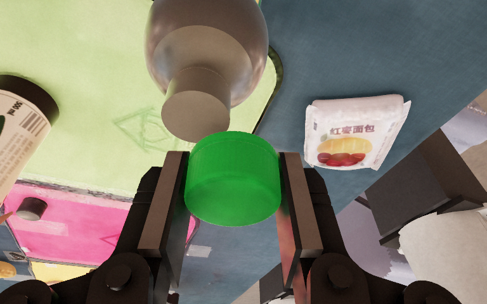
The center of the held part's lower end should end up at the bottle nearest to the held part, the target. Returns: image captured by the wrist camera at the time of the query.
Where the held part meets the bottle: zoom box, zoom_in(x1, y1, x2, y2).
zoom_in(100, 20, 310, 230)
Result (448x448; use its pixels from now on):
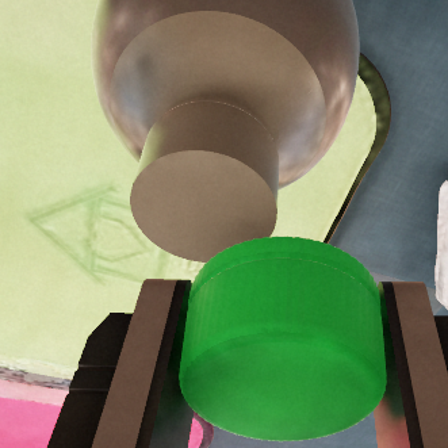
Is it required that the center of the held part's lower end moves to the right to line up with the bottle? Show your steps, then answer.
Leading end at (285, 302), bottle at (204, 211)
Gap along the axis ≈ 16.9 mm
Pushed straight on, it lands at (286, 232)
Its miss has a component of 83.8 px to the right
Scale that way ≈ 5.63 px/mm
Offset = 83.8 / 5.63 = 14.9 mm
Answer: No
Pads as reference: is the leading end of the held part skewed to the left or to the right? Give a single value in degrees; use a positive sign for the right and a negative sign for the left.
0
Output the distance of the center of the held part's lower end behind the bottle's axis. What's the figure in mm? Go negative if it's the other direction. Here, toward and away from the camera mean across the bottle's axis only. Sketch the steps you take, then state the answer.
Leading end at (285, 302), bottle at (204, 211)
Gap along the axis ≈ 16.9 mm
Pushed straight on, it lands at (286, 232)
Its miss has a component of 12.2 px away from the viewer
Scale that way ≈ 4.19 px/mm
Offset = 12.2 / 4.19 = 2.9 mm
Answer: 2.9
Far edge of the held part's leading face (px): (275, 357)
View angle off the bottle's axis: 41 degrees
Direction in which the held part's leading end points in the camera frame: [0.00, -0.73, 0.68]
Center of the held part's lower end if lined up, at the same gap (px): (192, 282)
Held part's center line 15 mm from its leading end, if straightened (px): (283, 380)
